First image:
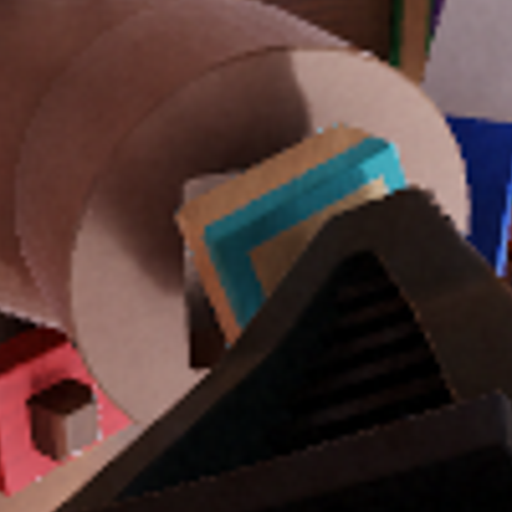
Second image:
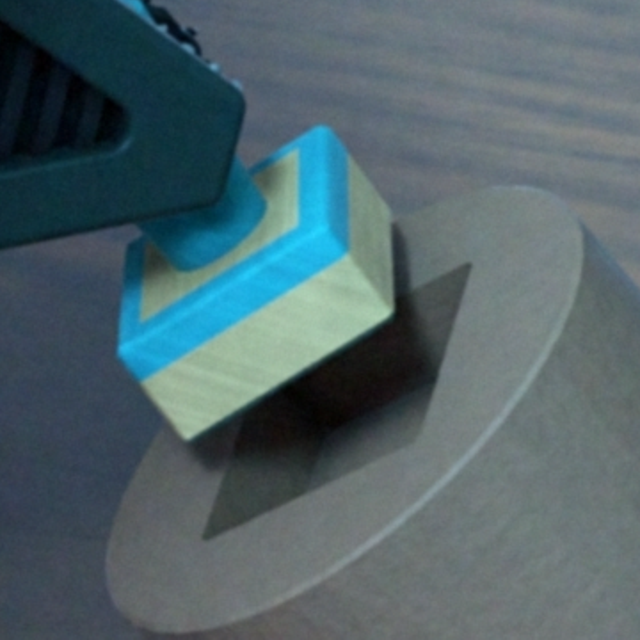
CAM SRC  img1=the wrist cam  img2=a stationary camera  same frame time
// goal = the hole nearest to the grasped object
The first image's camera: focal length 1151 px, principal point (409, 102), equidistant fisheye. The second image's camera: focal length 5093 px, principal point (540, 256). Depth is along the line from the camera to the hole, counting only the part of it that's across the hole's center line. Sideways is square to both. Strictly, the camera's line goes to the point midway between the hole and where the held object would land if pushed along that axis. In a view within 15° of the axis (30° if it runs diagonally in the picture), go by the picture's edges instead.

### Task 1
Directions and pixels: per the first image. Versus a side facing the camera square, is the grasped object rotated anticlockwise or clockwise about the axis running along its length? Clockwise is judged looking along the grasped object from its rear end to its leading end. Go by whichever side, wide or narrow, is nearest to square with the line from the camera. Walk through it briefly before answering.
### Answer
Across its leading end, its midline runs from (205, 294) to (369, 200)
Square to the camera, that would run from (235, 329) to (343, 164)
So it's rolled about 32° clockwise
Answer: Clockwise
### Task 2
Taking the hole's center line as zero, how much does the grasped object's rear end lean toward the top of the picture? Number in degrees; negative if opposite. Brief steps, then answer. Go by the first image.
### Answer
Leading end at (289, 246)
10 mm back along its center line: (320, 266)
If it were straight, that would be at (317, 271)
The difference has a component of 5.6 px toward the top of the picture
At about 6.57 px/mm, that's 5.6 / 6.57 = 0.9 mm
Its rear end leans asin(0.9 / 10) = 5° that way, so its leading end points toward the bottom of the picture
Answer: 5
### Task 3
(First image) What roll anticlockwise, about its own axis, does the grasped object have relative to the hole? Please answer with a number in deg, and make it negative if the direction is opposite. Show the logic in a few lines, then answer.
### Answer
Across its leading end, its midline runs from (205, 294) to (369, 200)
Matched to the hole, that would run from (198, 265) to (373, 228)
So it's rolled about 18° anticlockwise
Answer: 18
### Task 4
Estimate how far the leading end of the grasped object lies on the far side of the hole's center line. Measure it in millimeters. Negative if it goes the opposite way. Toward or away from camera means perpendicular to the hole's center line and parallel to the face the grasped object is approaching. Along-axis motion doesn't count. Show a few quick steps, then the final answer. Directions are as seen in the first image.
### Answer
The first image: leading end at (289, 246), hole at (283, 262)
The second image: leading end at (292, 329), hole at (337, 400)
Let g be the gap along the axis, d the offset away from the first image's camera, and s the offset downward in the first image
s ≈ -2.6 mm
In the first image it looks -1.0 mm out along the axis: 0.58 g + 0.82 d + 0.01 s = -1.0
In the second image it looks 10.5 mm out along the axis: 0.91 g - 0.41 d - 0.04 s = 10.5
Solving: g = 8.3 mm, d = -7.0 mm
Answer: -7.0
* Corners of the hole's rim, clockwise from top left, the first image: (182, 180), (378, 149), (371, 332), (188, 373)
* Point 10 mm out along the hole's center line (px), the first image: (309, 286)
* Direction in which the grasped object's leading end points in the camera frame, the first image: [-0.55, -0.20, 0.81]
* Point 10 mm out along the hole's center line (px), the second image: (288, 346)
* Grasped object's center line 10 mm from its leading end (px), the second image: (246, 269)
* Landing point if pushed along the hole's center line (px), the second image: (332, 373)
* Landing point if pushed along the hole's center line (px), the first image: (268, 227)
